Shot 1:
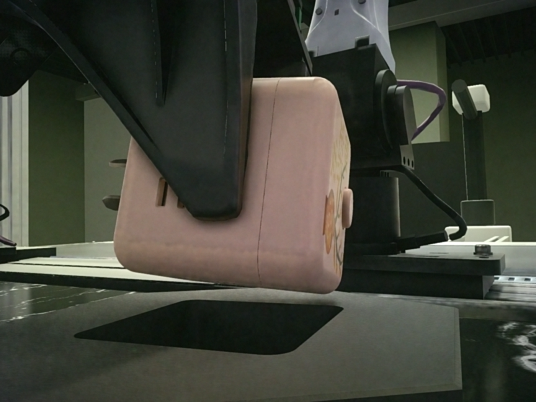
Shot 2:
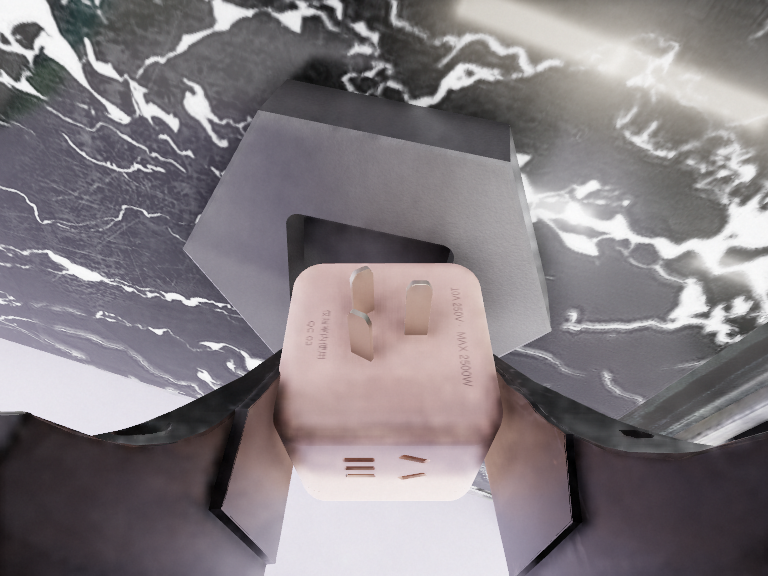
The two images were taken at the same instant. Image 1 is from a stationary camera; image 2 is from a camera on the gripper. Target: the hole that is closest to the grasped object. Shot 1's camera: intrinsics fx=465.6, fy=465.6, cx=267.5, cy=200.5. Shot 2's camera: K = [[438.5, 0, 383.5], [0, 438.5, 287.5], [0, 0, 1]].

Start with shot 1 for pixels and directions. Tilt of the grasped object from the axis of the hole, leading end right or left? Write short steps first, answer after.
Leading end at (236, 284)
50 mm back along its center line: (255, 130)
If it were straight, that would be at (233, 123)
The difference has a component of 22.2 px right
At about 3.12 px/mm, that's 22.2 / 3.12 = 7.1 mm
Its rear end leans asin(7.1 / 50) = 8° that way, so its leading end points left
So: Left
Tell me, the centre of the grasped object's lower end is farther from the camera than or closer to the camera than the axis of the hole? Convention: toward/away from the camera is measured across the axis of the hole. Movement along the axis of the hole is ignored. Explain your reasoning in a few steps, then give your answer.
Shot 1: leading end at (236, 284), hole at (223, 319)
Shot 2: leading end at (386, 312), hole at (363, 290)
Let g be the gap along the axis, d the offset away from shot 1's camera, and s the offset to the right in shot 1
s ≈ 4.3 mm
In shot 1 it looks 10.4 mm out along the axis: 0.98 g + 0.2 d = 10.4
In shot 2 it looks 10.6 mm across the axis (right is positive): 0.83 d + 0.56 s = 10.6
Solving: g = 8.6 mm, d = 9.9 mm
So: Farther
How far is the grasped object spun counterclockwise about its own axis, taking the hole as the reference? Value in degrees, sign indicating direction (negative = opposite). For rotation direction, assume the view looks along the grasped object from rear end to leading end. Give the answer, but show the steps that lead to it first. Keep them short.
Across its leading end, its midline runs from (157, 276) to (325, 293)
Matched to the hole, that would run from (162, 276) to (322, 292)
So it's rolled about 7° counterclockwise
So: +7
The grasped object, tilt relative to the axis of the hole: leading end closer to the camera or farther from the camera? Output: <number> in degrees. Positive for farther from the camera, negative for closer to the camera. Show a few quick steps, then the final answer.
If it were straight, the grasped object would be seen about 83° from end-on
It's seen about 91° from end-on
Its rear end leans 91 - 83 = 8° farther from the camera, so its leading end points closer to the camera
So: -8
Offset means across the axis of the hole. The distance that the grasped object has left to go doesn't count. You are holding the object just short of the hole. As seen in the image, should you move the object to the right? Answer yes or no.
No
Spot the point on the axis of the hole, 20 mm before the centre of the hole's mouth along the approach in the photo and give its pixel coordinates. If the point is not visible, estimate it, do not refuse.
(221, 249)
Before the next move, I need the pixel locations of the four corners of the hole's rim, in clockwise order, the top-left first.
(63, 337), (187, 299), (347, 306), (286, 357)
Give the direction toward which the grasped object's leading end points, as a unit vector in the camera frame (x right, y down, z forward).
[-0.11, 0.97, -0.20]
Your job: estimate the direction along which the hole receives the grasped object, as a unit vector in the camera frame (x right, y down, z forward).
[0.02, 1.00, -0.04]
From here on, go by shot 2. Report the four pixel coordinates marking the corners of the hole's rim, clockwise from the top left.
(285, 211), (457, 248), (424, 352), (291, 322)
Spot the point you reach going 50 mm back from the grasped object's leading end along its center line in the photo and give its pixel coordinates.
(387, 450)
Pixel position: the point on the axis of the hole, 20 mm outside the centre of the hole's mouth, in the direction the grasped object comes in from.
(350, 330)
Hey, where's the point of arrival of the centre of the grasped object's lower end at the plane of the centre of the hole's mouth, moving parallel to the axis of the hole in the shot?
(390, 295)
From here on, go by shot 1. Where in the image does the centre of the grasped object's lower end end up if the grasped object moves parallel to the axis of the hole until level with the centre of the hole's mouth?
(237, 312)
